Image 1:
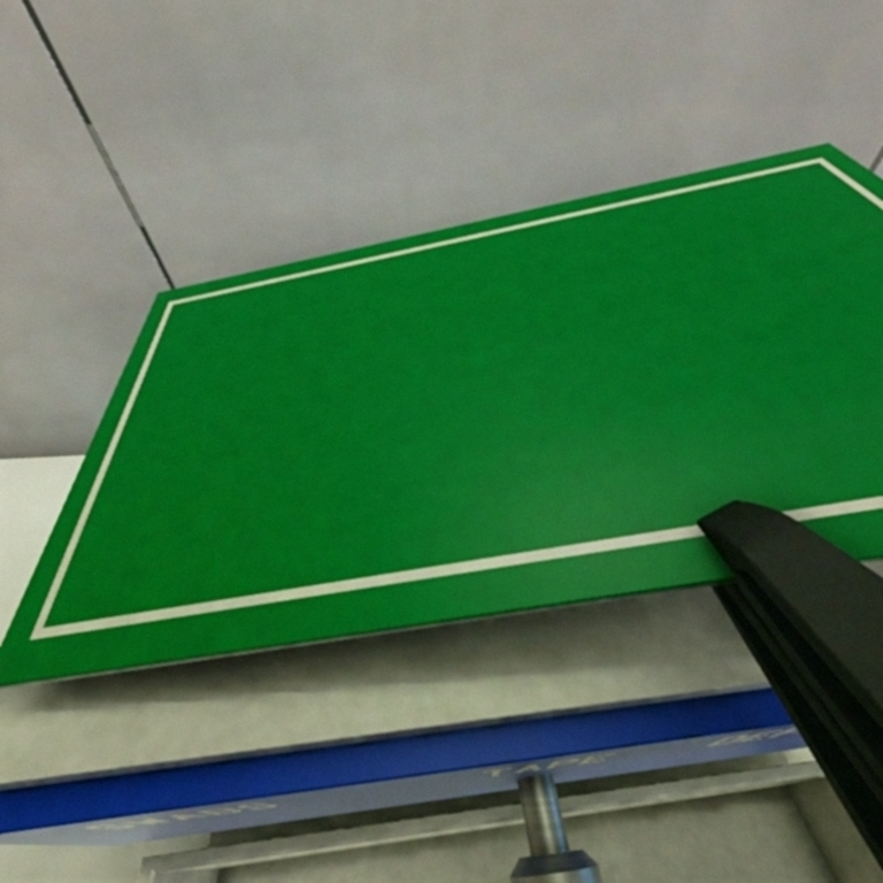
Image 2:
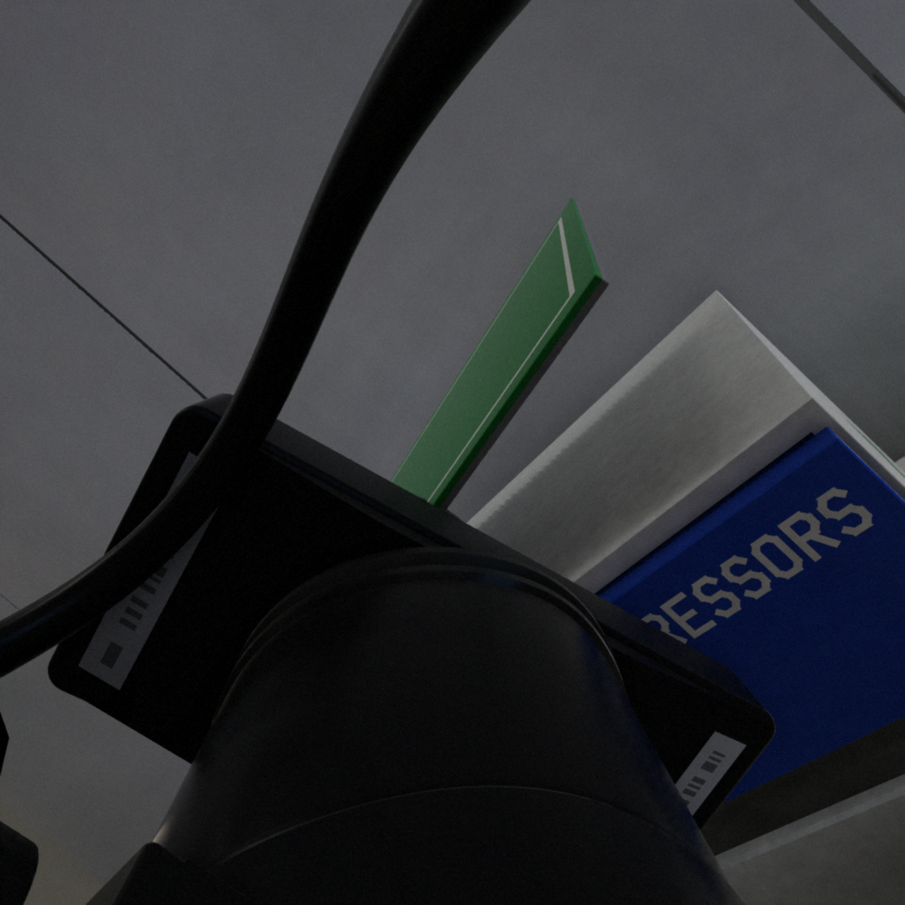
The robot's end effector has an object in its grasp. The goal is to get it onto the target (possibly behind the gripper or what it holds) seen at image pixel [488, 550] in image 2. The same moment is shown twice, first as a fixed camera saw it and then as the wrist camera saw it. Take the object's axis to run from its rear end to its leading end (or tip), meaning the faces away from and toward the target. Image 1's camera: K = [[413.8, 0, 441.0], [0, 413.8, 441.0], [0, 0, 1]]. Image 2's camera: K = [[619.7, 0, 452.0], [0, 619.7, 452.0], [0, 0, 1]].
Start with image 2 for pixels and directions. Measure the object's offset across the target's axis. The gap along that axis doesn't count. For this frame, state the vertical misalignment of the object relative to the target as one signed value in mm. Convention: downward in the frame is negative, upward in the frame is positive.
-3.3 mm
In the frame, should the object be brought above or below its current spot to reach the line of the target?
Above
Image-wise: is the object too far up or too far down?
Too far down
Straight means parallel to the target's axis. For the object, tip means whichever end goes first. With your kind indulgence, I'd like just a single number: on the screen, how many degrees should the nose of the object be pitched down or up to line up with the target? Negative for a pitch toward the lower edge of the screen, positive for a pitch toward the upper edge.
-13°
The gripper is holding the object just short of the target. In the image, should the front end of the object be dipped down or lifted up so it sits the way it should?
down
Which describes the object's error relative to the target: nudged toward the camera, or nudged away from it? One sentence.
It's nudged toward the camera.
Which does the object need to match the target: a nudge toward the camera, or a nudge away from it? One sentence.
It needs a nudge away from the camera.
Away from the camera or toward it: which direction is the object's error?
Toward the camera.
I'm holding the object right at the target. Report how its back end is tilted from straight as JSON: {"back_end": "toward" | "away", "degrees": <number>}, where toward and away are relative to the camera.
{"back_end": "toward", "degrees": 4}
